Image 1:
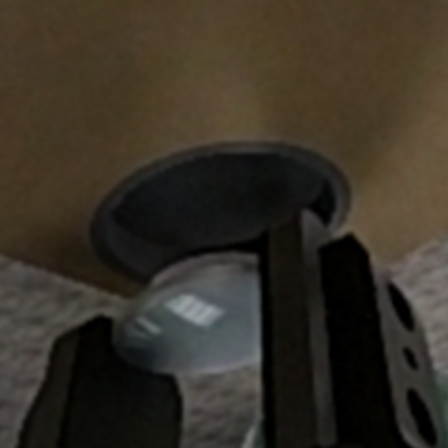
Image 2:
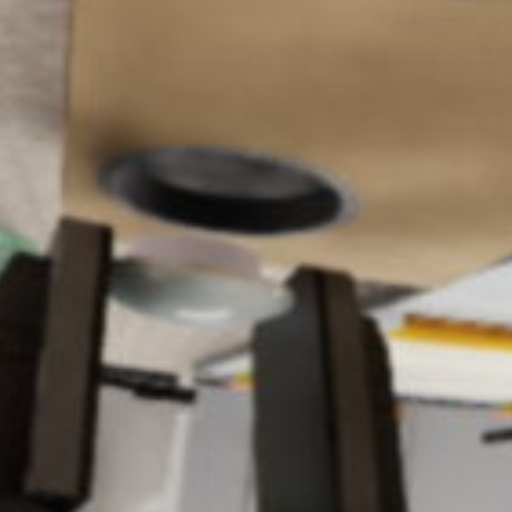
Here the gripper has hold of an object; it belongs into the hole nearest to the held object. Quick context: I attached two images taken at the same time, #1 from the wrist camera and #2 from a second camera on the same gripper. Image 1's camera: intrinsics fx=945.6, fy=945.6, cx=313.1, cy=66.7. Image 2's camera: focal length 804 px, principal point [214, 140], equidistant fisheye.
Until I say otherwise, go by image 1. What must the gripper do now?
Shift the object 3.1 mm to the right and 2.1 mm toward the viewer. Then slide it straight in.
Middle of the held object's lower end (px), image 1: [212, 286]
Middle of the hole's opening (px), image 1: [224, 222]
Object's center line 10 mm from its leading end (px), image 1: [223, 351]
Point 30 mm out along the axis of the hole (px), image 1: [255, 417]
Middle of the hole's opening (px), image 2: [227, 198]
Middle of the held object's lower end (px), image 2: [195, 252]
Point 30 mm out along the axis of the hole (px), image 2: [203, 399]
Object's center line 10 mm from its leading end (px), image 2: [186, 320]
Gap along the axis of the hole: 9.1 mm
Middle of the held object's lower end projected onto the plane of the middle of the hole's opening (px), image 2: [202, 193]
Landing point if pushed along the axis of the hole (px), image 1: [204, 233]
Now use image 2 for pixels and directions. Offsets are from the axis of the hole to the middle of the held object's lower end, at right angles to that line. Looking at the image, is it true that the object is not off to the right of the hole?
Yes
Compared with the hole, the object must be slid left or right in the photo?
Right
